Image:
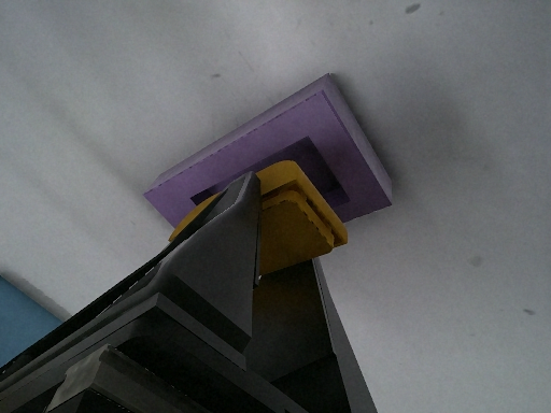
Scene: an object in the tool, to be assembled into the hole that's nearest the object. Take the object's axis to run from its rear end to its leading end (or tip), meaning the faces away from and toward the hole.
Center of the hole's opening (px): (265, 199)
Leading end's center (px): (263, 209)
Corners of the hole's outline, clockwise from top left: (189, 197), (308, 135), (351, 200), (233, 247)
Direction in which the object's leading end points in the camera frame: [0.20, -0.64, 0.74]
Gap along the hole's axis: 8.7 mm
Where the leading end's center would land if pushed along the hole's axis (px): (267, 197)

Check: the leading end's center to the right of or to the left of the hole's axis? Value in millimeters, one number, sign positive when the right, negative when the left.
+0.6

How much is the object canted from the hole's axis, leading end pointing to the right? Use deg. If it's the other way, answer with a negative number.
-2

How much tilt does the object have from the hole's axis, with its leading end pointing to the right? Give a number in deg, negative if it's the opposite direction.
-2

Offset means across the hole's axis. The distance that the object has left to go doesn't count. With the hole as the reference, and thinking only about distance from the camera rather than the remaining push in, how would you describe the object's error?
Closer to the camera than the target

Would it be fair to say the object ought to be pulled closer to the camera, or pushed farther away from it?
pushed

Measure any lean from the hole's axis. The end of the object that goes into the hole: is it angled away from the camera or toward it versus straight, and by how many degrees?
Toward the camera, 3°

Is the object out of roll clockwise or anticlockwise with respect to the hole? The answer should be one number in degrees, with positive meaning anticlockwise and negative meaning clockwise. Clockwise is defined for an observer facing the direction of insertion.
+1
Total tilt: 4°
